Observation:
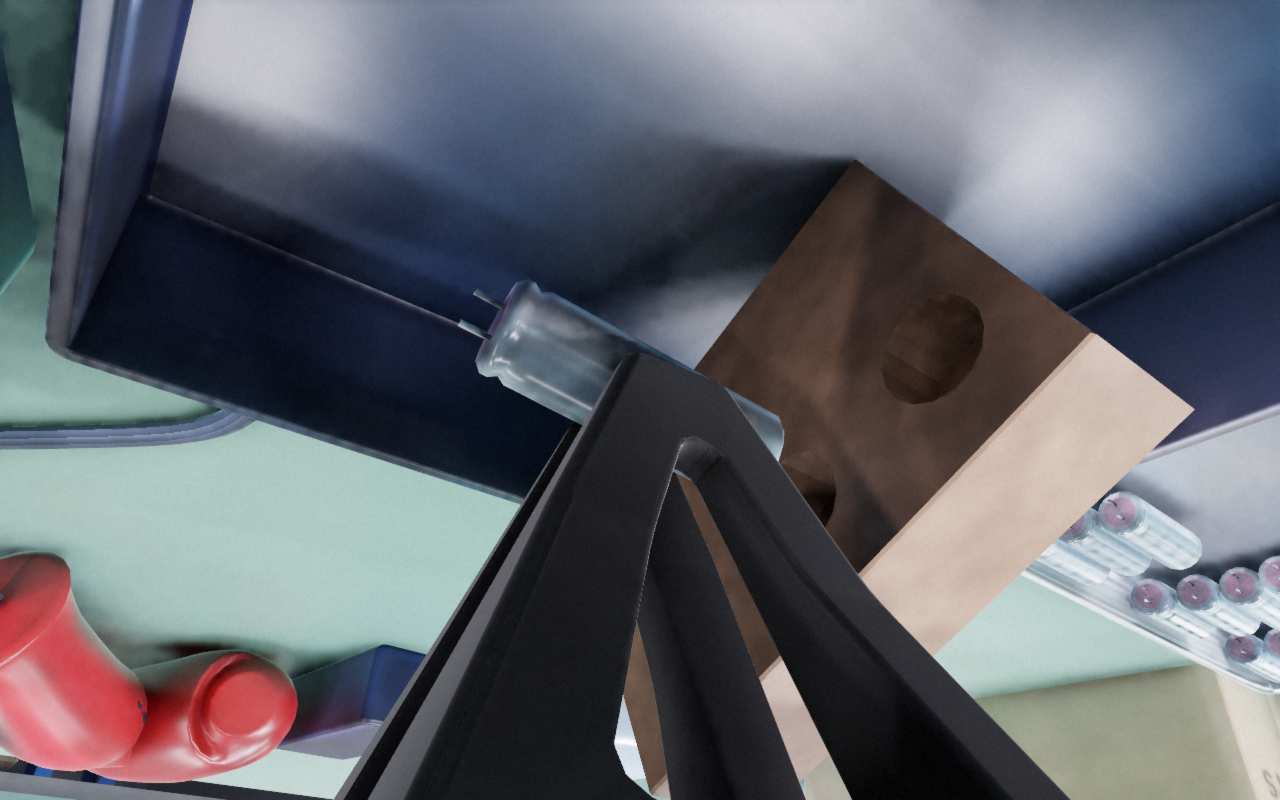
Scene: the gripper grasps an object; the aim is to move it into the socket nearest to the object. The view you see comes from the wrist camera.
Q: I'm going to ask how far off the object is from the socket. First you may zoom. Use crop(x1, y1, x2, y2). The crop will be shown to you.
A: crop(470, 20, 1140, 690)
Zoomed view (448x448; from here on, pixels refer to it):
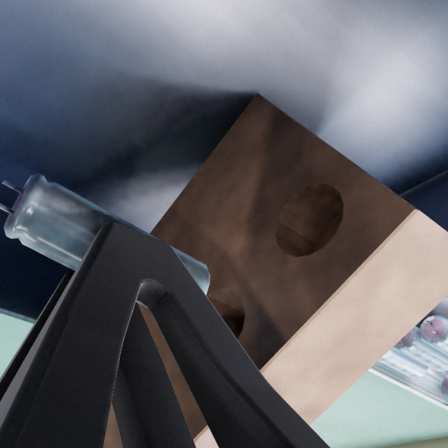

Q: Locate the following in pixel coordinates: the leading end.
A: (192, 294)

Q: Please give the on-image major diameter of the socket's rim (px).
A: 73 px

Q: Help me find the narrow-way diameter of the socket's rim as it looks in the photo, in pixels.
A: 49 px

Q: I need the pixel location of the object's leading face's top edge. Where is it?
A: (207, 265)

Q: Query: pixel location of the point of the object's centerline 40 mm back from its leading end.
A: (20, 203)

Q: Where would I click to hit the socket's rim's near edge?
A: (240, 334)

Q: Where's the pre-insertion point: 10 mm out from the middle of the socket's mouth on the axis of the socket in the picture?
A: (185, 309)

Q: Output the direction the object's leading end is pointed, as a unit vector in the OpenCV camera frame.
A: [0.85, 0.45, 0.26]

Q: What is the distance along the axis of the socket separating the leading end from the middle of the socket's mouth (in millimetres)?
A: 17 mm

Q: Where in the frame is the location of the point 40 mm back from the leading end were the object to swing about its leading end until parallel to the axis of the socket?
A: (26, 218)

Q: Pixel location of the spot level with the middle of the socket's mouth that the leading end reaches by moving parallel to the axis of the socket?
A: (246, 318)

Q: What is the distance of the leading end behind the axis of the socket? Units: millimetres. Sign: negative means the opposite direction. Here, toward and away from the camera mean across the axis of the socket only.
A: -8

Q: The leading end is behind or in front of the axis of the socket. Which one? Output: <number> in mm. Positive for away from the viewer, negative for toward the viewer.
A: -8

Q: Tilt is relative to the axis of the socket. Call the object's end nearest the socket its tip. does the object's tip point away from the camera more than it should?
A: no

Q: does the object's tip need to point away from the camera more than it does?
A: yes

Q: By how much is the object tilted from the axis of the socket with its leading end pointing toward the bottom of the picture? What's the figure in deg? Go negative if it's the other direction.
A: 3

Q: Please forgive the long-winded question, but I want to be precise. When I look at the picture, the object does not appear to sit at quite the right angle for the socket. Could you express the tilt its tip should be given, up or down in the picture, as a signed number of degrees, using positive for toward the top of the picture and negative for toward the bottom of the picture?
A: +3°
